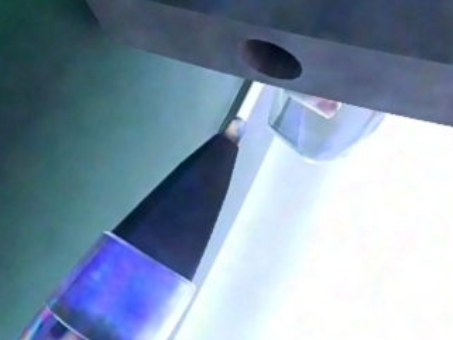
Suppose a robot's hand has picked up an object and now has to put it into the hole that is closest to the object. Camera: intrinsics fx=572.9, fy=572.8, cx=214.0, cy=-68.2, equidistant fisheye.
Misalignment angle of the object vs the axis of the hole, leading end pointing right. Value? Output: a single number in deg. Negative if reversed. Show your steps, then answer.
Leading end at [240, 119]
30 mm back along its center line: [158, 246]
If it were straight, that would be at [173, 253]
The difference has a component of 16.8 px left
At about 5.45 px/mm, that's 16.8 / 5.45 = 3.1 mm
Its tail end leans asin(3.1 / 30) = 6° that way, so its leading end points right
=> 6

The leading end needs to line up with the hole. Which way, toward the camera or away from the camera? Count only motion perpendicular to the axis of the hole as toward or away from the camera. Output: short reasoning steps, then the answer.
Leading end at [240, 119], hole at [269, 60]
Gap along the axis ≈ 13.6 mm
Pushed straight in, it lands at [266, 65]
Its miss has a component of 5.7 px away from the camera
Scale that way ≈ 2.16 px/mm
Offset = 5.7 / 2.16 = 2.6 mm
=> Toward

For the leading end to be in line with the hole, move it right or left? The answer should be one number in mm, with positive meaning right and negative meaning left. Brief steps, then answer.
Leading end at [240, 119], hole at [269, 60]
Gap along the axis ≈ 13.6 mm
Pushed straight in, it lands at [266, 65]
Its miss has a component of 1.0 px left
Scale that way ≈ 4.77 px/mm
Offset = 1.0 / 4.77 = 0.2 mm
=> 0.2

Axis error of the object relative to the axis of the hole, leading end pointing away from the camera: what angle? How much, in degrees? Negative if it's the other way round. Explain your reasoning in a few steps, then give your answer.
If it were straight, the object would be seen about 69° from end-on
It's seen about 73° from end-on
Its tail end leans 73 - 69 = 4° away from the camera, so its leading end points toward the camera
=> -4

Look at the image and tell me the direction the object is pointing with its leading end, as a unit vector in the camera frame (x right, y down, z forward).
[0.51, -0.68, 0.52]
